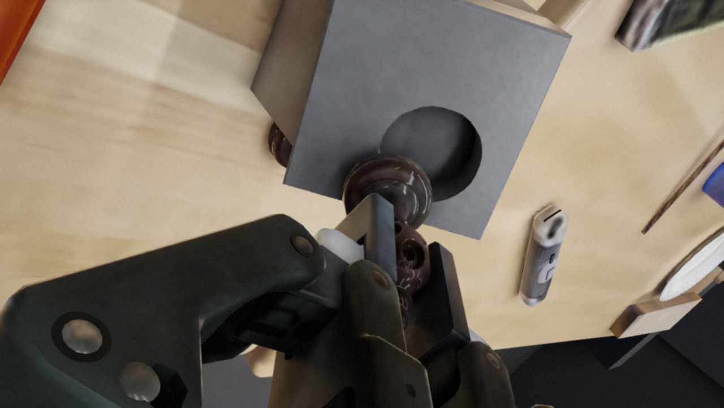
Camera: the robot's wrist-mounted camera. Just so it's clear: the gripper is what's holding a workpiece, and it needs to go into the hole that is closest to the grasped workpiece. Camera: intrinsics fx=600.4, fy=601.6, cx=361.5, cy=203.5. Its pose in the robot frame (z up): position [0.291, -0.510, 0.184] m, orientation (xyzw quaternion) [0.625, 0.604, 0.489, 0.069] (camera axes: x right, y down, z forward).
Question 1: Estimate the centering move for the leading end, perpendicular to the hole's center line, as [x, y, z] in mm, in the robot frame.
[-13.4, 11.0, 3.1]
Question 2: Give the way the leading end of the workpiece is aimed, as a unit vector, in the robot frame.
[0.30, 0.59, -0.75]
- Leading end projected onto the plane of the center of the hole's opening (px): x=387, y=187
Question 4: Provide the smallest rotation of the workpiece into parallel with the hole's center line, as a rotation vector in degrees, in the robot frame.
[0, -1, -1]
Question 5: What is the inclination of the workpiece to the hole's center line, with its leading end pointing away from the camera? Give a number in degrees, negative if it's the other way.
-1
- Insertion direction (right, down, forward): [0.03, -0.44, 0.90]
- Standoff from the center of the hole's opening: 3.0 mm
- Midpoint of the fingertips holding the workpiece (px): x=386, y=247
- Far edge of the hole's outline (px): x=433, y=203
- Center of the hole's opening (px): x=429, y=156
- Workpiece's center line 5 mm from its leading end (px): x=387, y=198
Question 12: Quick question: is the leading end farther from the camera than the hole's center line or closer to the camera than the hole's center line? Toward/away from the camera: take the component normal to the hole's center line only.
Farther
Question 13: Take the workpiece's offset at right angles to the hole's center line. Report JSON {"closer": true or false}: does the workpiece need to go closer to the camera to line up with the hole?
{"closer": true}
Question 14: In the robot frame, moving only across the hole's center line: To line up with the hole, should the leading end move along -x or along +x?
-x
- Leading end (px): x=387, y=191
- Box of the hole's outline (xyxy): [378, 106, 482, 202]
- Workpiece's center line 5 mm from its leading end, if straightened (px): x=387, y=198
